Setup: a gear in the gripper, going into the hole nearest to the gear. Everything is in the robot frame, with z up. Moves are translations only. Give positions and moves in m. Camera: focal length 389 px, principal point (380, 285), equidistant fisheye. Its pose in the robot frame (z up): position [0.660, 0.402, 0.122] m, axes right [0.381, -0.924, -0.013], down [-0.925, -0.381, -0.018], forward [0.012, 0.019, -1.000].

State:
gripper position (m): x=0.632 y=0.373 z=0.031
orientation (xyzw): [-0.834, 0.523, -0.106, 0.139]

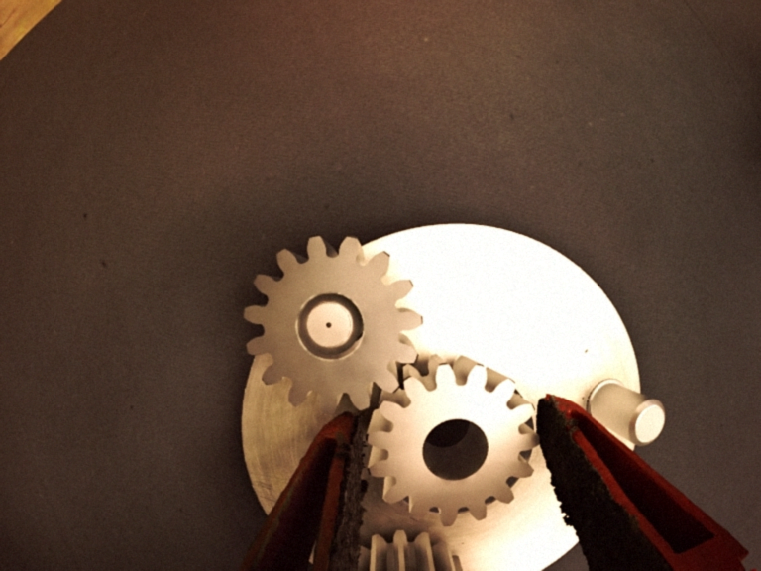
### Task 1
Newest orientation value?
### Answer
[-0.834, 0.523, -0.106, 0.139]

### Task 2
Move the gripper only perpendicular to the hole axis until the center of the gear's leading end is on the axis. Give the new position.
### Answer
x=0.625 y=0.365 z=0.031
